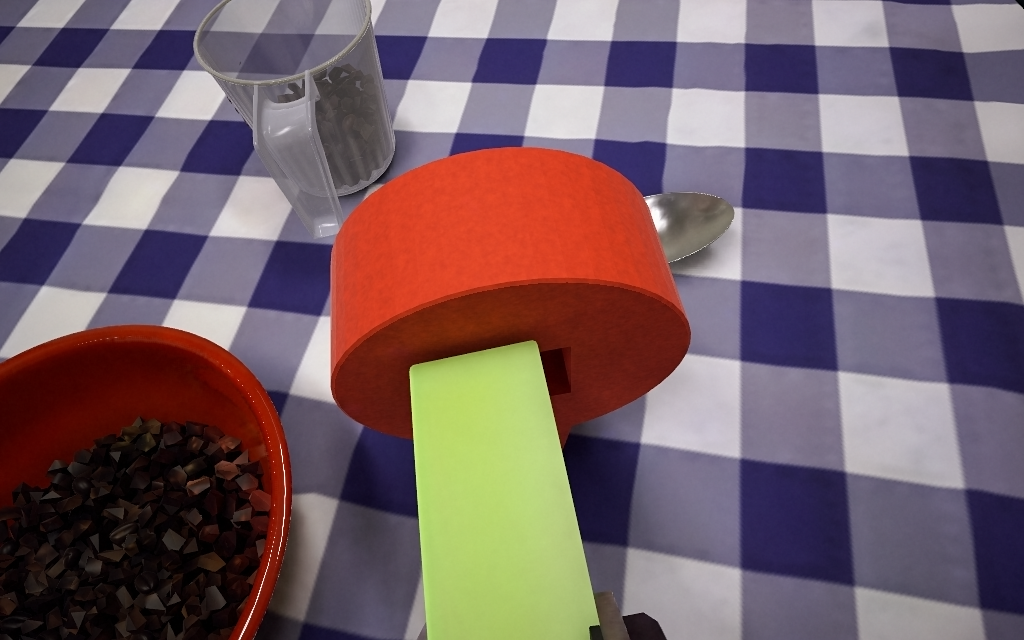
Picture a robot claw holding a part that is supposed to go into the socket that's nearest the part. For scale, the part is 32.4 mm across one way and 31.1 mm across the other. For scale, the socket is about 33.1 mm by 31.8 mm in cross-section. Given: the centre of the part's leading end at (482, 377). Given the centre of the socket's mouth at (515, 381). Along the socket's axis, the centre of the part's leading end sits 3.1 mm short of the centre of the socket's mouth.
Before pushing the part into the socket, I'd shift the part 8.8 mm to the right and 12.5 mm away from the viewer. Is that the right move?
No. Swing the part's back end 5.4° away from the viewer, pivoting on its leading end. Then make that move, and guide it straight in.

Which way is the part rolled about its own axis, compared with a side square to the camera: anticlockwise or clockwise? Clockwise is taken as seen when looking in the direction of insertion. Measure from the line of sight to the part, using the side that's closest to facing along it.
anticlockwise

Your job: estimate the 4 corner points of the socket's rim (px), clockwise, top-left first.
(448, 368), (570, 346), (571, 392), (467, 411)

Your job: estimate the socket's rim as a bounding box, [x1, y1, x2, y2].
[448, 346, 571, 411]

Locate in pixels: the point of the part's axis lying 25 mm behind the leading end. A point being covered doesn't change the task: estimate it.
(495, 466)

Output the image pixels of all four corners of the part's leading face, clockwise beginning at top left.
(411, 360), (533, 335), (543, 392), (437, 413)

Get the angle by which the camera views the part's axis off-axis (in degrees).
59.8

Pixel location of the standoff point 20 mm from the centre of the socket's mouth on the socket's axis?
(526, 447)

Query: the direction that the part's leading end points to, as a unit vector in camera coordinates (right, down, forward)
[-0.16, -0.80, 0.58]

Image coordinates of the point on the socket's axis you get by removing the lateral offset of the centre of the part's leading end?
(516, 391)

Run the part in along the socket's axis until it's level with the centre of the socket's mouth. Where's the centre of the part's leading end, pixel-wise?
(480, 367)

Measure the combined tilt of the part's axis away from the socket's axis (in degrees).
5.4
